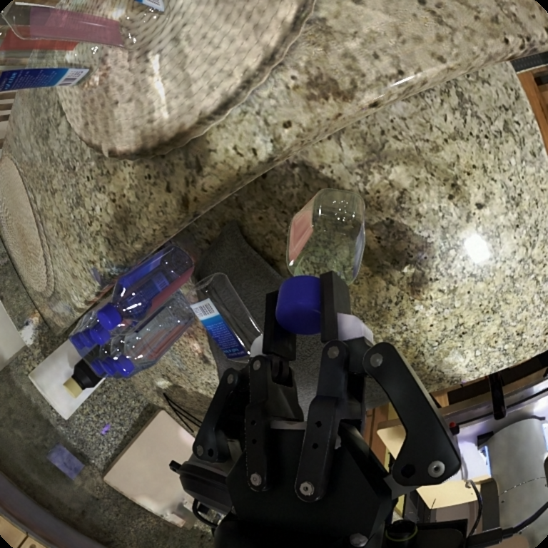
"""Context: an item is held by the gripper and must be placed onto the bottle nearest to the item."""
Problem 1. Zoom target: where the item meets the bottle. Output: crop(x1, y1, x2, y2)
crop(240, 230, 340, 330)
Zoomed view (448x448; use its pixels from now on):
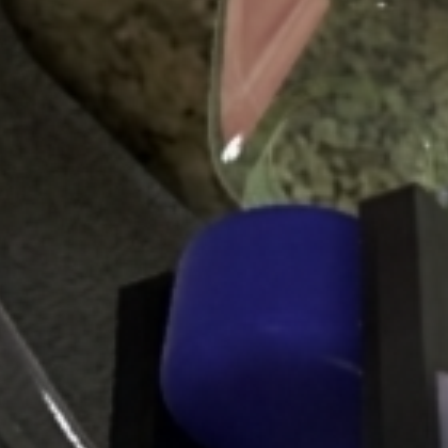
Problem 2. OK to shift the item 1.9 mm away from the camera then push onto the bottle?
No. Swing the item's back end 13° left and 17° toward the camera, pivoting on its leading end. Then make that move, and guide it straight on.
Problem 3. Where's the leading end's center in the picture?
[301, 286]
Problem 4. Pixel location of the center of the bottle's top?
[328, 217]
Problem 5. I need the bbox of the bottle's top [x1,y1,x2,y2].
[242, 134, 417, 294]
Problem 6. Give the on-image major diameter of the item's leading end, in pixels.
248
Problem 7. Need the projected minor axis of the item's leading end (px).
154
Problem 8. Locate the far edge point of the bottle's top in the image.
[300, 286]
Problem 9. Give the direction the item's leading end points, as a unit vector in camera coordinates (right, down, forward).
[0.17, -0.73, 0.66]
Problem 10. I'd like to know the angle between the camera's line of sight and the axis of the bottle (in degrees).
30
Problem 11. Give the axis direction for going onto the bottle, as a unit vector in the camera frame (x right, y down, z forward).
[0.32, -0.45, 0.83]
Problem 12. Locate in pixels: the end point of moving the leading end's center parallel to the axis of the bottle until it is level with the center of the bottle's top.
[334, 207]
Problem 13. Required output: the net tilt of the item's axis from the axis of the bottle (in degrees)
21
